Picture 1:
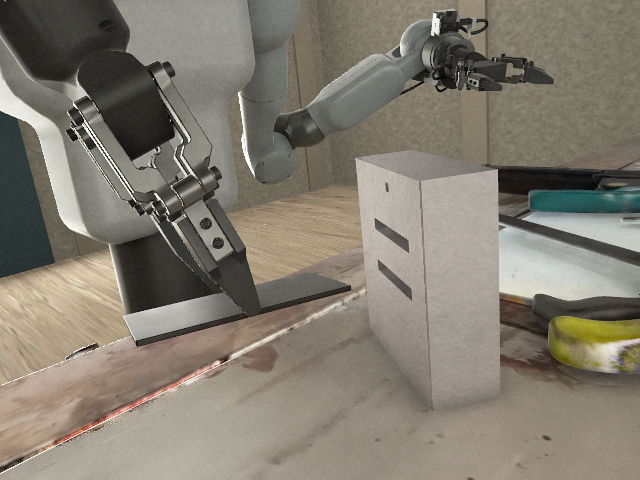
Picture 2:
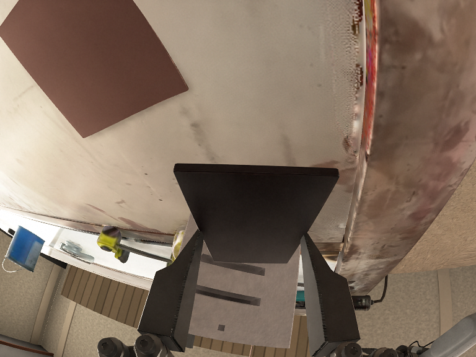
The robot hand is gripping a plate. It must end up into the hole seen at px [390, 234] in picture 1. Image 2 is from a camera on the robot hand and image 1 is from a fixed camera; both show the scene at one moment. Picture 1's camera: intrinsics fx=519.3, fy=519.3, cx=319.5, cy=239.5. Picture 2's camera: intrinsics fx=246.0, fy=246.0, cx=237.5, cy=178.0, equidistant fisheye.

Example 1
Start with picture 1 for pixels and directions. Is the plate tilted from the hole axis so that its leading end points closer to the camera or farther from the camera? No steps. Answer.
Farther
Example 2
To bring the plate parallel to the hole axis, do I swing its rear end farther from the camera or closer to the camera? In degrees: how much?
Farther, 15.0 degrees
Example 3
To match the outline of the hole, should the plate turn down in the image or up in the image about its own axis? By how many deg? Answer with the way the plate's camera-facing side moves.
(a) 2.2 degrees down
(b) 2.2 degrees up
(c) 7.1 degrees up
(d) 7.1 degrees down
d
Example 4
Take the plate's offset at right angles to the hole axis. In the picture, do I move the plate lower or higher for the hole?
Move it higher in the picture.
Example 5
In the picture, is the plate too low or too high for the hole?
It's too low in the picture.
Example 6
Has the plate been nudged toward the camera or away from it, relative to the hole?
Away from it
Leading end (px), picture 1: (329, 280)
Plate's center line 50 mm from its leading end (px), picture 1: (246, 300)
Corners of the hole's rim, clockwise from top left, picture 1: (374, 217), (408, 240), (409, 253), (375, 228)
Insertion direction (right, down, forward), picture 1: [0.97, -0.16, 0.18]
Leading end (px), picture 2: (250, 261)
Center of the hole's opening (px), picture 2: (227, 296)
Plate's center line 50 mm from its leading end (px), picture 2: (252, 237)
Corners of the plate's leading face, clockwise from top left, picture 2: (214, 257), (287, 259), (287, 263), (213, 261)
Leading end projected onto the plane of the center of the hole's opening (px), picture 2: (238, 271)
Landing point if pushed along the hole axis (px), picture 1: (390, 269)
